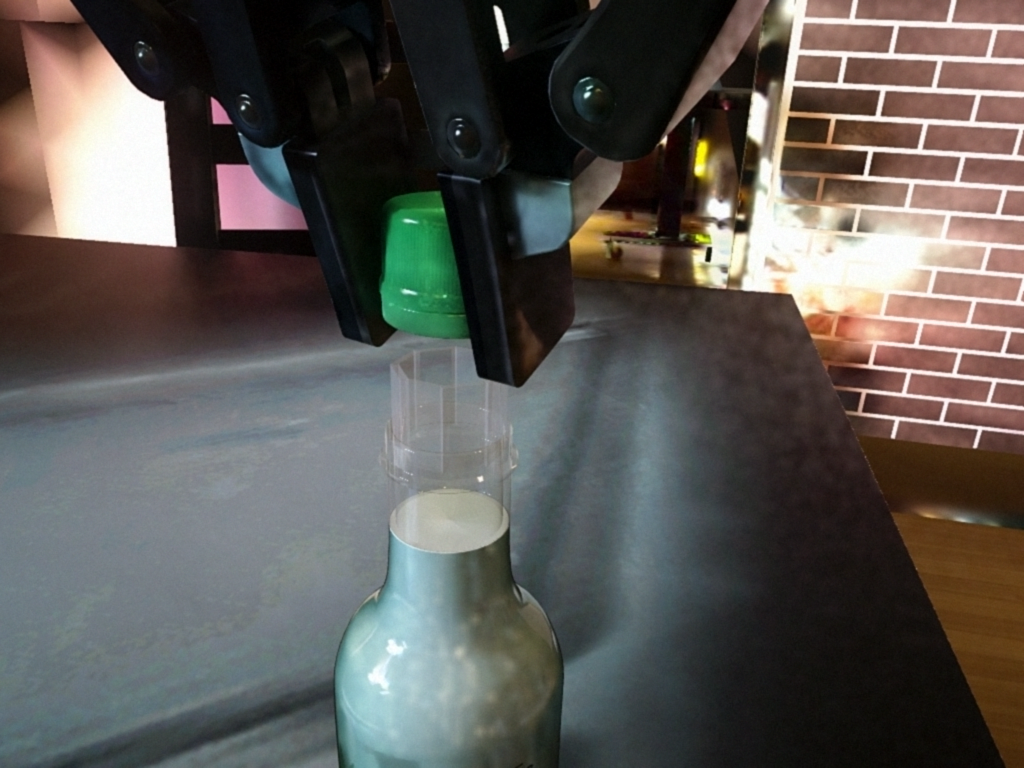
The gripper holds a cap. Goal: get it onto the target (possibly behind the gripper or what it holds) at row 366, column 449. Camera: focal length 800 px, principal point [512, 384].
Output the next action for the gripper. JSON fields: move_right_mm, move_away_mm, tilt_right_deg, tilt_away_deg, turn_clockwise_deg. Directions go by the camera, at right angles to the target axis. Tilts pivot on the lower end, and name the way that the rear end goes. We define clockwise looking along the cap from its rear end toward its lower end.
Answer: {"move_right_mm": -1.1, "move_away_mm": -1.7, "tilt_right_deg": -1, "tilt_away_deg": 0, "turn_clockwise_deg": 0}
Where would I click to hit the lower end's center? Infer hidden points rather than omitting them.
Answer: [455, 316]
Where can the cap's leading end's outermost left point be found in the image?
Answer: [382, 314]
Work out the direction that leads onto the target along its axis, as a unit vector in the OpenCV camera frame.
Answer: [-0.03, 0.92, 0.38]
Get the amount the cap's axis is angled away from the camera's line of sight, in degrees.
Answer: 72°
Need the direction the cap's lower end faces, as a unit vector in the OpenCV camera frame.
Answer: [-0.04, 0.92, 0.38]
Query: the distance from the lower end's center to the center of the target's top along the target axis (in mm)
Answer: 8.8 mm
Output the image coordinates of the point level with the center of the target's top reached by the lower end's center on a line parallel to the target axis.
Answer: [455, 362]
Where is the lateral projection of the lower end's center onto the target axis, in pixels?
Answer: [449, 318]
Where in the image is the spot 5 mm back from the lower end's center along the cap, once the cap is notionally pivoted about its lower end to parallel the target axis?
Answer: [455, 288]
